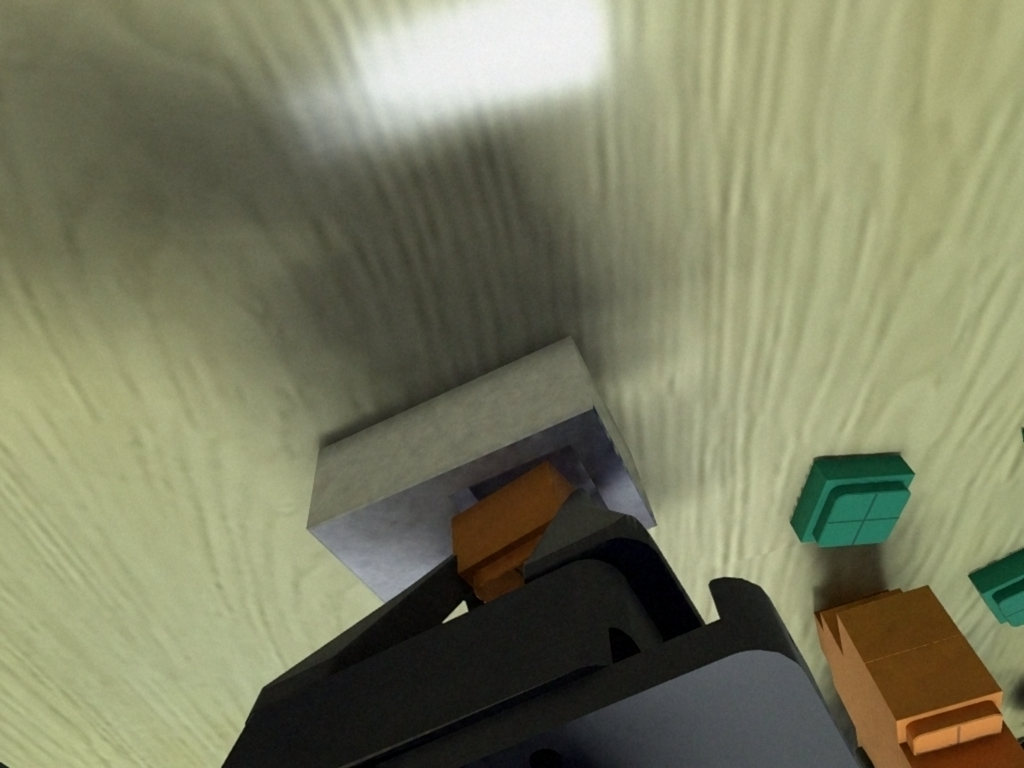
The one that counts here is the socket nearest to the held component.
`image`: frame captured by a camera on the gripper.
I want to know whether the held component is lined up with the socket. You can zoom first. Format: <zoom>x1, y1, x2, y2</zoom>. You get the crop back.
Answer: <zoom>400, 340, 690, 630</zoom>
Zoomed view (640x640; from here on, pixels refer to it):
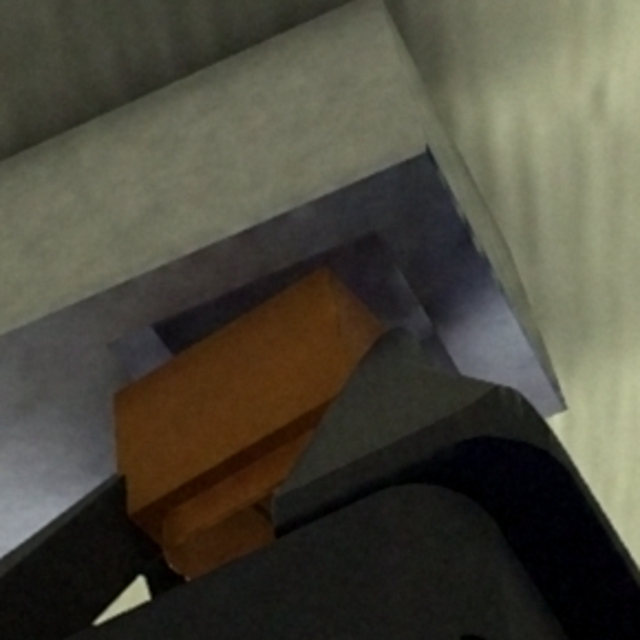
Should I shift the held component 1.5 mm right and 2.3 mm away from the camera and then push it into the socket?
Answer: No. That move goes the wrong way. Roll the held component 10° clockwise, as seen from its rear end. Move the held component 1.5 mm right and 2.3 mm towards the camera. Then slide it straight in.
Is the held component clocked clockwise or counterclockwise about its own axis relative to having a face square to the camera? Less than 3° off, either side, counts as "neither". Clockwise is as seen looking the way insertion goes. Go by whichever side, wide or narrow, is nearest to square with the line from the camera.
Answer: counterclockwise
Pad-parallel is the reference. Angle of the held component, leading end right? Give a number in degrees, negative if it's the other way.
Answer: 0
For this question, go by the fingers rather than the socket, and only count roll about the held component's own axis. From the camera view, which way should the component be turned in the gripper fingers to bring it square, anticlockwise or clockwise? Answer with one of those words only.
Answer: clockwise
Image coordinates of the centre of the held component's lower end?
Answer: (292, 400)
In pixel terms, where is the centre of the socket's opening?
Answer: (299, 376)
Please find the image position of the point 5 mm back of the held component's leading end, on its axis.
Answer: (297, 431)
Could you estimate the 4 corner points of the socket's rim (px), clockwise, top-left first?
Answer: (104, 344), (375, 229), (480, 406), (233, 504)
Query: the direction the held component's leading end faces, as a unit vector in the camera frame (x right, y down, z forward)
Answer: [-0.11, -0.58, 0.81]
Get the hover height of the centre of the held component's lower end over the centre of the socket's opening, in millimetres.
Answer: 1.7 mm
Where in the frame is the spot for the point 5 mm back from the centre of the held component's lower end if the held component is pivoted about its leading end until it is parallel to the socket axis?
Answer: (297, 432)
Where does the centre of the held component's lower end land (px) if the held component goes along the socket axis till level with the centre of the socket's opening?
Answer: (290, 390)
